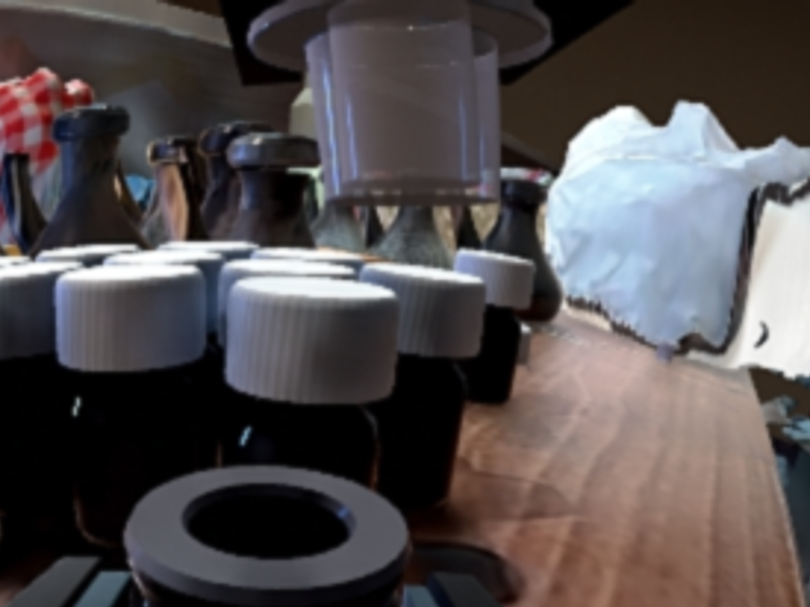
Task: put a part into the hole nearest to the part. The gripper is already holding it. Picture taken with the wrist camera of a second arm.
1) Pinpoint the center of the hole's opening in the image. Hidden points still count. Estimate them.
[268, 517]
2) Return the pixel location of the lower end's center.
[413, 201]
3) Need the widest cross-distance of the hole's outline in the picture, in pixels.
166 px
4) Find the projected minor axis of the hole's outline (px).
71 px
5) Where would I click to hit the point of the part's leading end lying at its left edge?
[324, 203]
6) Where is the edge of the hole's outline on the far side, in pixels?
[276, 485]
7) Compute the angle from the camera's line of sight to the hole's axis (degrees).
64.5°
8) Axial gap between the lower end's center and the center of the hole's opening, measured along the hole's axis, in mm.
21.1 mm
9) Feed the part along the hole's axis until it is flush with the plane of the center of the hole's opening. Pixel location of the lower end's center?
[377, 519]
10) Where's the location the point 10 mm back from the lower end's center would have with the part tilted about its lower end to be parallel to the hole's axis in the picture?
[426, 42]
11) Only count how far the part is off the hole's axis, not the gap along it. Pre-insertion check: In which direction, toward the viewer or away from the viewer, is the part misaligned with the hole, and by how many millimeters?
Away from the viewer, 1.2 mm
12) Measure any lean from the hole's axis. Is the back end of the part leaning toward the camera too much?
No
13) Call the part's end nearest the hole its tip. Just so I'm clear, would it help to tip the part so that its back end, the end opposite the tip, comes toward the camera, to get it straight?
Yes
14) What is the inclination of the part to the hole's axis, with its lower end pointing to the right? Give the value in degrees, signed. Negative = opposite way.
7.7
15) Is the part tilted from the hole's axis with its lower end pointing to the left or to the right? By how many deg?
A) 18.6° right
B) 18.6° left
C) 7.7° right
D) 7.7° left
C
